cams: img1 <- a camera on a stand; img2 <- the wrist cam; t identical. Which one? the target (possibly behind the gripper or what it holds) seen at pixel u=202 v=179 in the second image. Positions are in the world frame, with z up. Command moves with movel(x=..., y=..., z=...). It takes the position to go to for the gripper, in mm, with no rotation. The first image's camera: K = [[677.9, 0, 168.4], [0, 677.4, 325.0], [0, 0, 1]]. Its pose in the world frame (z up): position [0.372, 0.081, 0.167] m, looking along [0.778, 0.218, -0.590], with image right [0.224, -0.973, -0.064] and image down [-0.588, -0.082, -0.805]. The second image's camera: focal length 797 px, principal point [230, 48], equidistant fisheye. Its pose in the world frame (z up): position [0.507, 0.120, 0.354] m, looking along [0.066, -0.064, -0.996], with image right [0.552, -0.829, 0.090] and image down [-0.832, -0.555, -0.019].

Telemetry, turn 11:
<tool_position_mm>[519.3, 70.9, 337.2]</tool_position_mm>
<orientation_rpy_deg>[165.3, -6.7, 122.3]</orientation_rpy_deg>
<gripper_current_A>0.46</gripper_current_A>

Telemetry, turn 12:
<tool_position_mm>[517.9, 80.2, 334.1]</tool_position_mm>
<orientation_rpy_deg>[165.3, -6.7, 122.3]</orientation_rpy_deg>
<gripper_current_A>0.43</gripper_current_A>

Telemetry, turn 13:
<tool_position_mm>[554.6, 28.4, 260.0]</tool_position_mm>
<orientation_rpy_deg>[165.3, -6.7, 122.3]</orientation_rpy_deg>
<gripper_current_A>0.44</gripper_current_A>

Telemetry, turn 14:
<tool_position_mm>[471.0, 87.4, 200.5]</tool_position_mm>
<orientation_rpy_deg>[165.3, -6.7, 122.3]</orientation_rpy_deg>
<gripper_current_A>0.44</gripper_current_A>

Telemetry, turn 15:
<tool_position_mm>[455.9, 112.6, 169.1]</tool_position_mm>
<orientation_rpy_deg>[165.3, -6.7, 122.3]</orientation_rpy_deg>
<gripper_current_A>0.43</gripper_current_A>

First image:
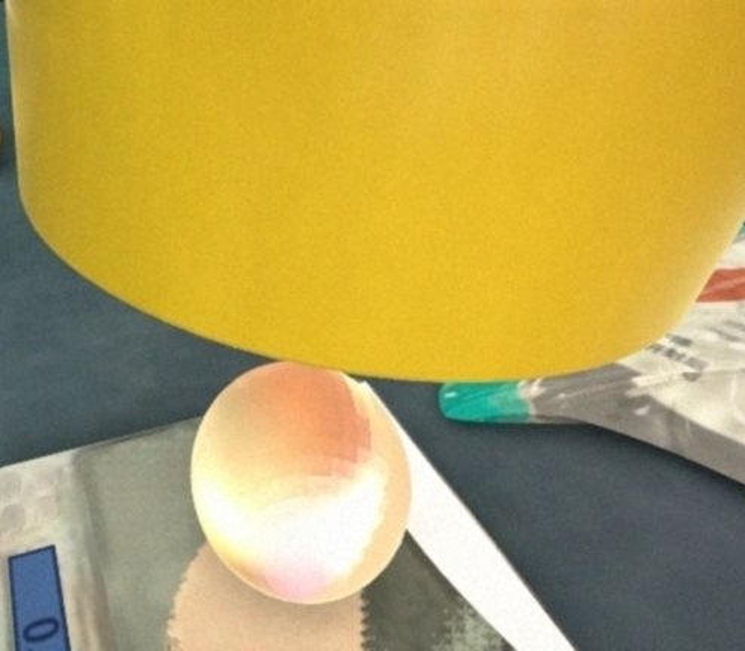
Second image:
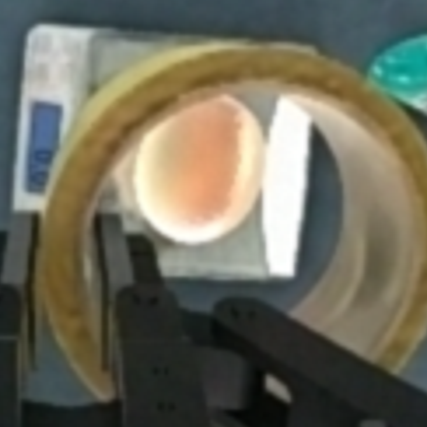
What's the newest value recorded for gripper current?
0.43 A

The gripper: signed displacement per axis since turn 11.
[-63.4, 41.7, -168.1]

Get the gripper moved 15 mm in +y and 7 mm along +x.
movel(x=462.9, y=127.6, z=169.1)
